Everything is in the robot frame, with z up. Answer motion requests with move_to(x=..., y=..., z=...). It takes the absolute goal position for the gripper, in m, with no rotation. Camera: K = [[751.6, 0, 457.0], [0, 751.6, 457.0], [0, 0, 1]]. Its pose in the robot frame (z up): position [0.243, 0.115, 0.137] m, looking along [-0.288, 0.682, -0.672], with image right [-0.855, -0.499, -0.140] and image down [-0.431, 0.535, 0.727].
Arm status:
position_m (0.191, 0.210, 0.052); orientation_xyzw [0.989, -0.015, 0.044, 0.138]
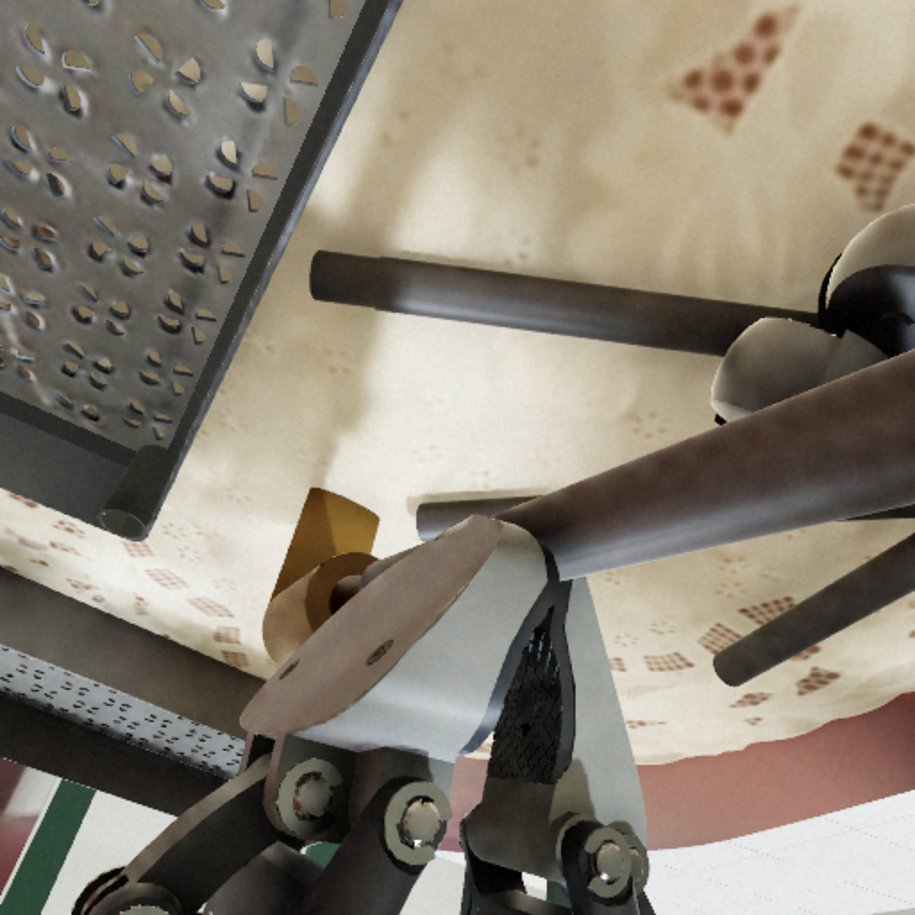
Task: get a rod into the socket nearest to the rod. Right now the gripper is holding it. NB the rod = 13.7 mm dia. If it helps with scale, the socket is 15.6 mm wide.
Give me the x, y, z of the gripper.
(0.191, 0.210, 0.052)
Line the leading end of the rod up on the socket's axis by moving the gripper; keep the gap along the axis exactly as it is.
move_to(x=0.190, y=0.210, z=0.051)
